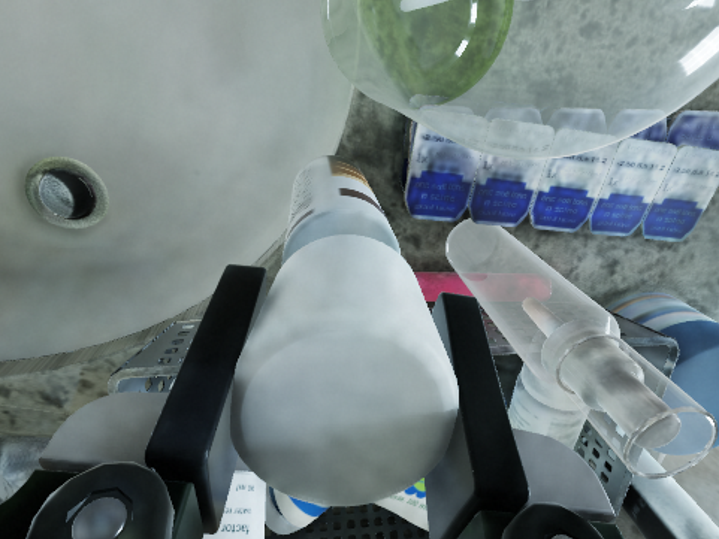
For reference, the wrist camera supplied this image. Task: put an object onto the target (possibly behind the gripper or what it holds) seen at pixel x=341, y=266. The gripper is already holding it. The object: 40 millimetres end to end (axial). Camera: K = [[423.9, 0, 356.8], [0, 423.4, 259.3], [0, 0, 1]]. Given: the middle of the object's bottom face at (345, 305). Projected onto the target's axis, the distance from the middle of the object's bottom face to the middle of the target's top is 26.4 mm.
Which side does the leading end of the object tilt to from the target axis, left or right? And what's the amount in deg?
Right, 4°
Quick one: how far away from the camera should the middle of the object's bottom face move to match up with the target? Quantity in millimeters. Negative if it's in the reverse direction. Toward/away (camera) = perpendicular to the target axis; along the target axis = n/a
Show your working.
Leading end at (345, 305), target at (341, 266)
Gap along the axis ≈ 26.4 mm
Pushed straight on, it lands at (338, 259)
Its miss has a component of 7.2 px closer to the camera
Scale that way ≈ 3.15 px/mm
Offset = 7.2 / 3.15 = 2.3 mm
Answer: 2.3
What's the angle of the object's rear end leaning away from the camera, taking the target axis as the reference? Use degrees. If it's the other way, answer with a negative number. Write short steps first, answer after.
Leading end at (345, 305)
30 mm back along its center line: (343, 381)
If it were straight, that would be at (358, 397)
The difference has a component of 17.0 px closer to the camera
At about 4.75 px/mm, that's 17.0 / 4.75 = 3.6 mm
Its rear end leans asin(3.6 / 30) = 7° that way, so its leading end points farther from the camera
Answer: -7
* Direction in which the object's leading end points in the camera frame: [-0.02, -0.31, 0.95]
